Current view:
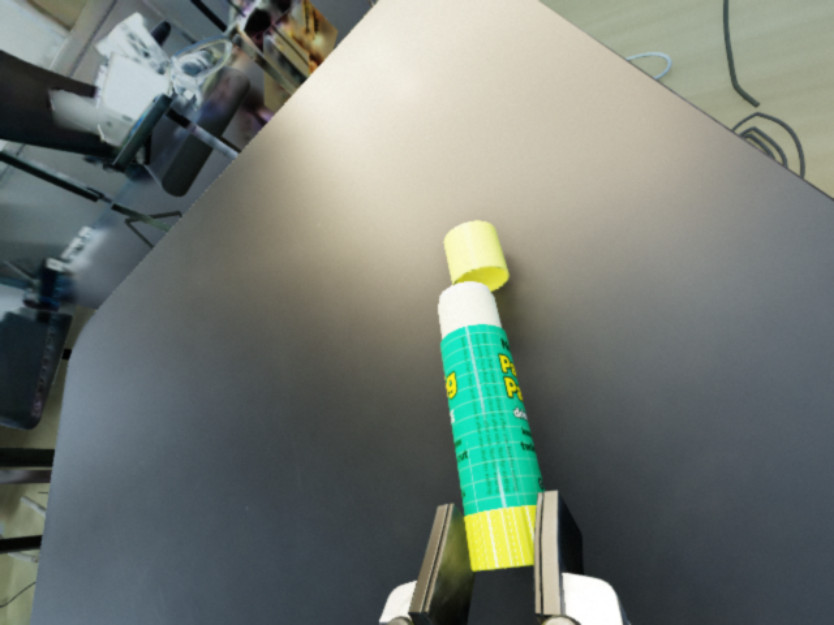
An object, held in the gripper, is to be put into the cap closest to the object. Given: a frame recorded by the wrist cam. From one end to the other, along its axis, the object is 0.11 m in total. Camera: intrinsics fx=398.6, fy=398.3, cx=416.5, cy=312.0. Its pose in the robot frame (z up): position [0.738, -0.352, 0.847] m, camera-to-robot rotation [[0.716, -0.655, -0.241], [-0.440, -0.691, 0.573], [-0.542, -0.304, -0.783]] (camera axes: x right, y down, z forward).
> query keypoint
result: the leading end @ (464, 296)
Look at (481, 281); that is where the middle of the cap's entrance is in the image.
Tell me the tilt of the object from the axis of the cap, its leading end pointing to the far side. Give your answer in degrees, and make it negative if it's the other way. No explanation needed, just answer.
7
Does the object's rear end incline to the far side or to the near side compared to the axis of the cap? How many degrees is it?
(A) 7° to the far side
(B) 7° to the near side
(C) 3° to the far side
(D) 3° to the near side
B
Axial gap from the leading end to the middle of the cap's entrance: 15.3 mm
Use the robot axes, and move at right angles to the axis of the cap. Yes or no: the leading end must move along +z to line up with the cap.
No
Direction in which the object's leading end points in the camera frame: [-0.09, -0.84, 0.54]
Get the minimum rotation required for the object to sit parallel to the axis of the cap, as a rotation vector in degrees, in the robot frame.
[6, -3, -1]
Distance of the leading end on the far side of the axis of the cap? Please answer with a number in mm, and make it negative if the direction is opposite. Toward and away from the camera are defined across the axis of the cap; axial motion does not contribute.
-17.6
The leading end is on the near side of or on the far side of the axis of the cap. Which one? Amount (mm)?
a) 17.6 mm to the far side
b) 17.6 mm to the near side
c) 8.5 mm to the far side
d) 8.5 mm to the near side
b
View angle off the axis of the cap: 61°
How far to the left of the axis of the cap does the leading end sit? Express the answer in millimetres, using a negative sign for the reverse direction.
9.7
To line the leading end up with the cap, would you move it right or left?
Right
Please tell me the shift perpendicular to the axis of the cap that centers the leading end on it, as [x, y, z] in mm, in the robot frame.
[3.1, -1.2, -19.8]
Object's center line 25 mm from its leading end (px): (473, 342)
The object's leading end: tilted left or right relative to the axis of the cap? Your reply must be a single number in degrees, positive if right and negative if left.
1
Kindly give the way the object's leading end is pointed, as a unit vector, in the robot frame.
[0.35, 0.93, -0.12]
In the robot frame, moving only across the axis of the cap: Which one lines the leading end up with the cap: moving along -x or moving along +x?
+x
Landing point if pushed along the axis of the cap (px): (458, 270)
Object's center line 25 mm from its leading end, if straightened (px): (475, 344)
